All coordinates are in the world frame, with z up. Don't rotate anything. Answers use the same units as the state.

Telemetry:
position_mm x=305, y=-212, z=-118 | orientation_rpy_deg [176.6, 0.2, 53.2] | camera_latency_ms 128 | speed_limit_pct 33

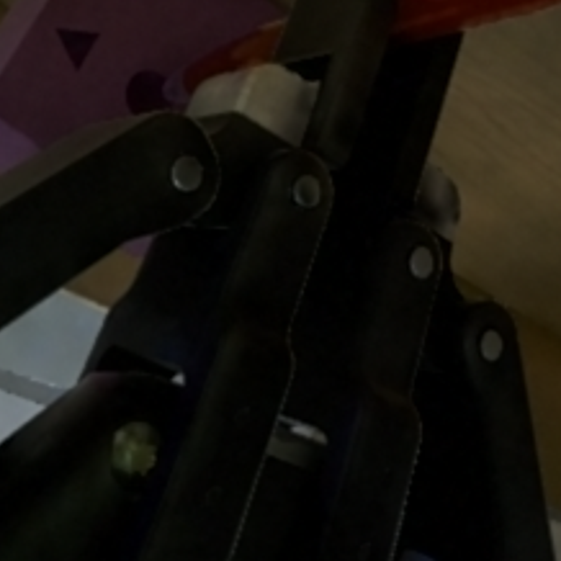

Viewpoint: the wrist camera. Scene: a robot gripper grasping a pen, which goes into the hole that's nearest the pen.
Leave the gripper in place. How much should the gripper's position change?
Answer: x=0, y=0, z=0
